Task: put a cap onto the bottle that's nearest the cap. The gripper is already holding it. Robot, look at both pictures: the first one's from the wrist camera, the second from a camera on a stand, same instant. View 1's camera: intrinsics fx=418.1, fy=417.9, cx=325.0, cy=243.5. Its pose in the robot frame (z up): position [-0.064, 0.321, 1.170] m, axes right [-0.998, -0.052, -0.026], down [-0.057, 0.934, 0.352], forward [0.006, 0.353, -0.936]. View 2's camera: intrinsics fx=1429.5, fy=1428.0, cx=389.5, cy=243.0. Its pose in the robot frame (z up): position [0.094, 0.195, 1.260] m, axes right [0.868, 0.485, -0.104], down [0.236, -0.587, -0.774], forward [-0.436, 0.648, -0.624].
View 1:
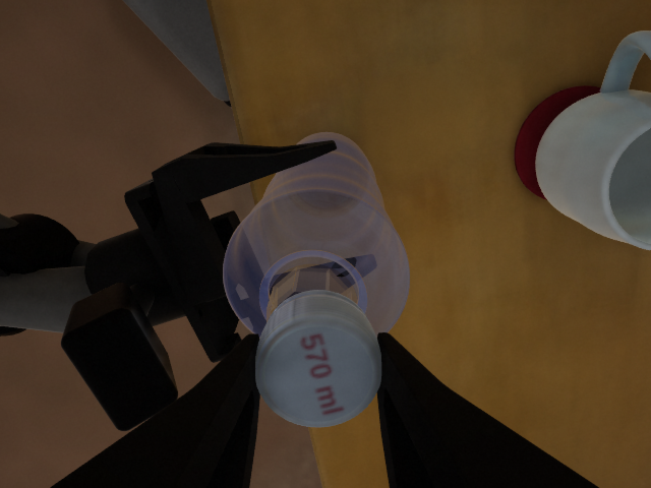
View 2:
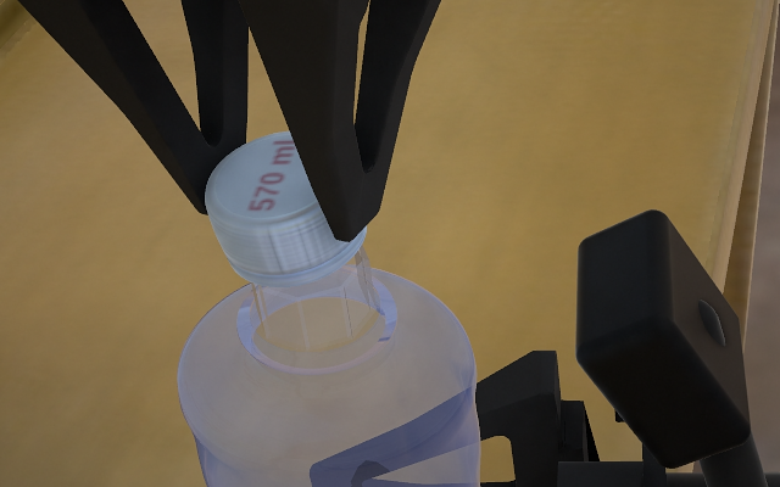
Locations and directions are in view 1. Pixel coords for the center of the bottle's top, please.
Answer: (309, 326)
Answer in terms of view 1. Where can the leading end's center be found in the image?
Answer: (318, 339)
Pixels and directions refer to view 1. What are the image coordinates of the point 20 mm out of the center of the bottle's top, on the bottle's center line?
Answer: (304, 368)
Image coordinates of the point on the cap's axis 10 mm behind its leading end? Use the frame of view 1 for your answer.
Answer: (318, 357)
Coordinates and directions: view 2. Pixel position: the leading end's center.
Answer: (297, 238)
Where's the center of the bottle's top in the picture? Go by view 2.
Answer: (307, 260)
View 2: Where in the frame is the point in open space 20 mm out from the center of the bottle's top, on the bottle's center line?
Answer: (294, 188)
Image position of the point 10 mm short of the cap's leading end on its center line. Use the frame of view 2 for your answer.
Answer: (286, 204)
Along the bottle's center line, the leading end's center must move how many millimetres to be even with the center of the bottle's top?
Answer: 4 mm
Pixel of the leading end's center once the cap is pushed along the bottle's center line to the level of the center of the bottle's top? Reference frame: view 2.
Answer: (300, 252)
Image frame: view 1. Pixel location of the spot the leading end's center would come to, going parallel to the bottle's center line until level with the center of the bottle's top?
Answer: (318, 331)
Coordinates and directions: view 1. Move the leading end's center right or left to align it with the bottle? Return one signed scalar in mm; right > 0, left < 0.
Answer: -3
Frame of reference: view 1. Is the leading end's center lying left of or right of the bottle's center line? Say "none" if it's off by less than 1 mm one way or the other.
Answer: right
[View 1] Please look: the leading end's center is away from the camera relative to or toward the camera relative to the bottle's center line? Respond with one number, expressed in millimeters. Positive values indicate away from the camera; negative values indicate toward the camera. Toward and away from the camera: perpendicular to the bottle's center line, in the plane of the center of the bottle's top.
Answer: 1
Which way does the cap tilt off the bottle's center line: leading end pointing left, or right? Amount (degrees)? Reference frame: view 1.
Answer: 3° left
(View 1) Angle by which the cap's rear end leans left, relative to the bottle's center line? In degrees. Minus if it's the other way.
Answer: -3
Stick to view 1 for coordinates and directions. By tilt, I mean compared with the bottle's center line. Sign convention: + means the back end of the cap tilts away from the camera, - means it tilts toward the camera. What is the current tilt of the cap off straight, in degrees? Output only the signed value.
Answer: -5
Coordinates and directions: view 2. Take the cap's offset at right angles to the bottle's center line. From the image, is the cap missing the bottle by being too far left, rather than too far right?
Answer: Yes
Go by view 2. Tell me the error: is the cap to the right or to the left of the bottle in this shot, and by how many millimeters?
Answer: To the left, 1 millimeter
